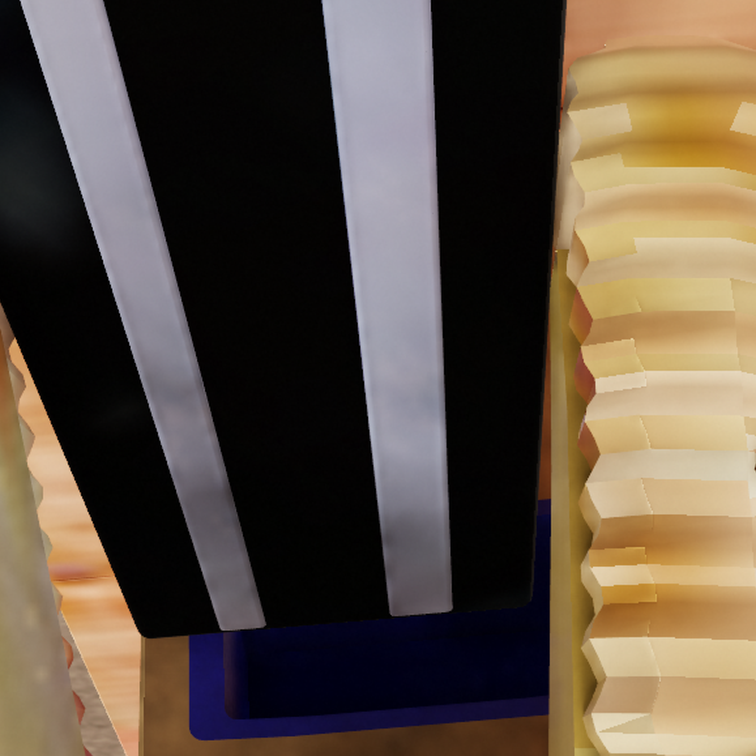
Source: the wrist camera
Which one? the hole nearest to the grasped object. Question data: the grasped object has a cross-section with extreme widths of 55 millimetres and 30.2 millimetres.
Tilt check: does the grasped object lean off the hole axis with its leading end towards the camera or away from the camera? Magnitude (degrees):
Away, 1°
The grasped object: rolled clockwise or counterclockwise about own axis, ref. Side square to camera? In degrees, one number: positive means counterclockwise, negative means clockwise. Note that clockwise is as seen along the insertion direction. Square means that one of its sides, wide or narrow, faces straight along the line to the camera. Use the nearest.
-5
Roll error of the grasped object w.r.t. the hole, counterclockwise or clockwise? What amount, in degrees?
Clockwise, 1°
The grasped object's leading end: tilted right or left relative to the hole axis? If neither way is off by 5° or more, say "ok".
ok
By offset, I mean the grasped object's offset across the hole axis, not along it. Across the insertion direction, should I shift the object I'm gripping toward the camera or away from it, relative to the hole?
I should shift it toward the camera.
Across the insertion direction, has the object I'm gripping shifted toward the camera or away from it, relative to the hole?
It has shifted away from the camera.
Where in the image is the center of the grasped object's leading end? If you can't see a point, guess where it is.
[330, 536]
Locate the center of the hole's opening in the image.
[406, 613]
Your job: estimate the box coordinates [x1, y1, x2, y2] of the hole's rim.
[221, 512, 608, 723]
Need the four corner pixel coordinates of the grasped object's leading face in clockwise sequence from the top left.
[145, 468], [507, 435], [533, 611], [139, 644]
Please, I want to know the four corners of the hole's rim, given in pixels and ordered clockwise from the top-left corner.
[221, 542], [573, 512], [608, 690], [224, 723]
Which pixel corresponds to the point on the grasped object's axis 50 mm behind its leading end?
[293, 314]
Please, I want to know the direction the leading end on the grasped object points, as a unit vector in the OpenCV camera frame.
[0.09, 0.59, 0.80]
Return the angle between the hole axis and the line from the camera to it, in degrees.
29°
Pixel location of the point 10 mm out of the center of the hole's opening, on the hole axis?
[405, 579]
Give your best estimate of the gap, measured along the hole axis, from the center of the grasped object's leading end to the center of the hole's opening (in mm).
16 mm
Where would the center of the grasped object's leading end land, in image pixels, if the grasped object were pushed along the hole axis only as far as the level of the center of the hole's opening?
[336, 591]
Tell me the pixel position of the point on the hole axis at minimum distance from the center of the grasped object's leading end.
[404, 558]
